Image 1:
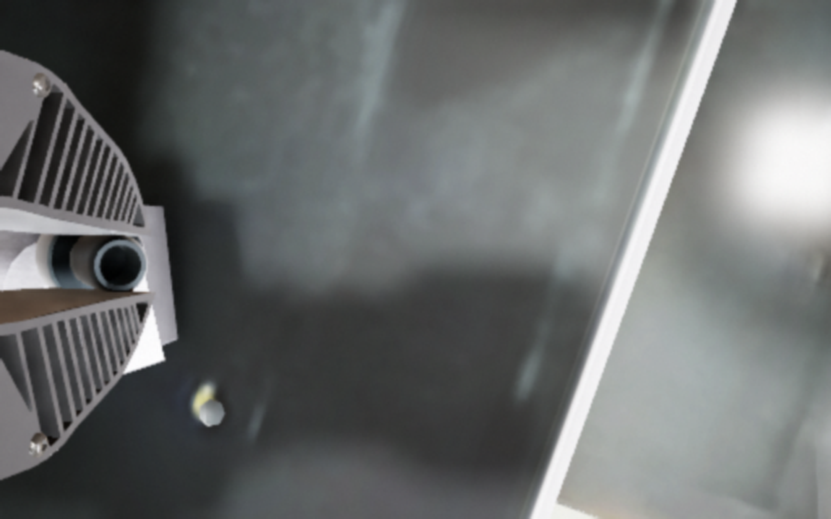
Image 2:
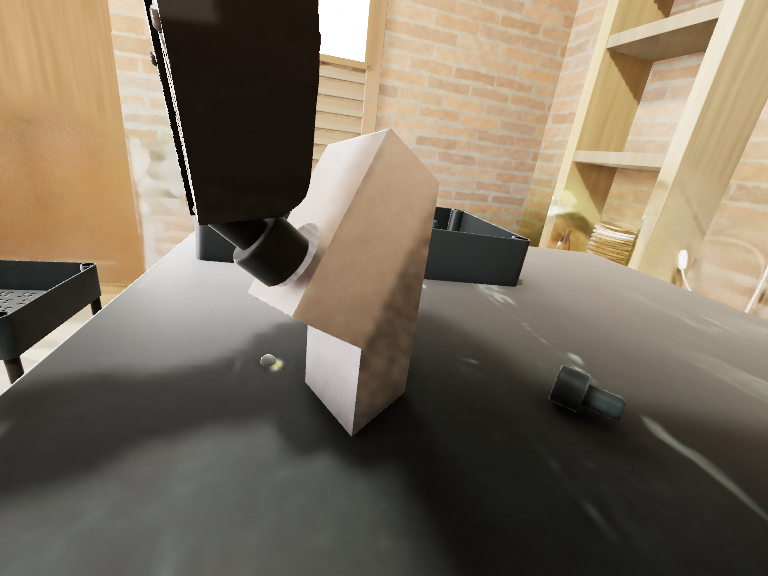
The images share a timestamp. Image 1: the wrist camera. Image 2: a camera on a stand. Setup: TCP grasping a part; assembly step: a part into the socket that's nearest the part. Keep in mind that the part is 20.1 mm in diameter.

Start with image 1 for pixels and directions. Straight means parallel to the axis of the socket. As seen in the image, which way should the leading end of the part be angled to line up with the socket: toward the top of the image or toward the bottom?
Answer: bottom
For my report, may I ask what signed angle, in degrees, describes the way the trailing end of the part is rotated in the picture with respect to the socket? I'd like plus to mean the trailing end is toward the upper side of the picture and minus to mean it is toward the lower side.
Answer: -4.3°
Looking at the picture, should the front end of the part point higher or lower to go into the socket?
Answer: lower
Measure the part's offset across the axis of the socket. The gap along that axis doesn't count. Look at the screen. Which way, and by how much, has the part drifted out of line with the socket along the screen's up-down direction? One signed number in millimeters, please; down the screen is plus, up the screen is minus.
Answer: -9 mm
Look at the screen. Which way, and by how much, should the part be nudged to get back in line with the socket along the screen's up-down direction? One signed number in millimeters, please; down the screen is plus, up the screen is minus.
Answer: +9 mm
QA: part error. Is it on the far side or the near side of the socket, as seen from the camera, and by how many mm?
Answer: Far side, 3 mm
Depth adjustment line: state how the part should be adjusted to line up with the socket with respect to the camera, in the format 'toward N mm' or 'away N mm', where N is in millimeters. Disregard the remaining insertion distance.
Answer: toward 3 mm
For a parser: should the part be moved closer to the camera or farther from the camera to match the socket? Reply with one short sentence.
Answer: It should be moved closer to the camera.
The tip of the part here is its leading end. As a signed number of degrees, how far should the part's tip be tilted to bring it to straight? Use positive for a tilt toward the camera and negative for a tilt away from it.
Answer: +8.4°
